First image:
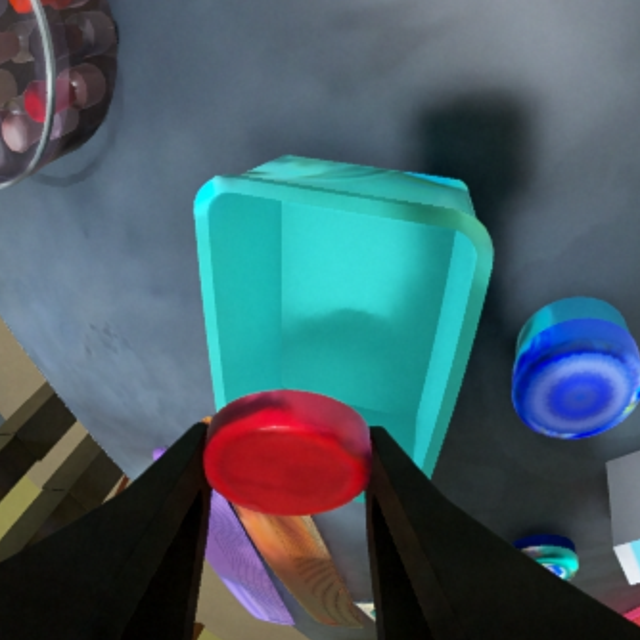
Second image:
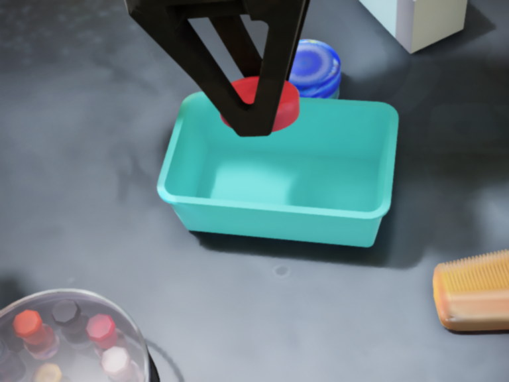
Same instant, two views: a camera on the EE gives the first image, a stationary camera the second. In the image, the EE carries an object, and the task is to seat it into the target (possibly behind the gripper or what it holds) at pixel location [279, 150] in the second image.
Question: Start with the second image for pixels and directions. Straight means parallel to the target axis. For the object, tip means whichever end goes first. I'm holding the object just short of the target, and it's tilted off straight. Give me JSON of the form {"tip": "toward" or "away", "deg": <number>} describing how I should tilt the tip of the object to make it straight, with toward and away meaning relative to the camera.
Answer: {"tip": "away", "deg": 18}

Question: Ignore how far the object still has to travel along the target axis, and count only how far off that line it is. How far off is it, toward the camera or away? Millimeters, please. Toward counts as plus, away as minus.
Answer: -1.4 mm

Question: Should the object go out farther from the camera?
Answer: No

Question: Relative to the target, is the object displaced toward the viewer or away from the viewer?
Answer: Away from the viewer

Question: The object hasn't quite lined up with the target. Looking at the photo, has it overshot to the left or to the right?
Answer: It has overshot to the left.

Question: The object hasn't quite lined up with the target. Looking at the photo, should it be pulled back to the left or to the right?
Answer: It should be pulled back to the right.

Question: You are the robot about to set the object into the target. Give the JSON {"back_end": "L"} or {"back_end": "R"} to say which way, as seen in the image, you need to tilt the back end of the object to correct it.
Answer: {"back_end": "L"}
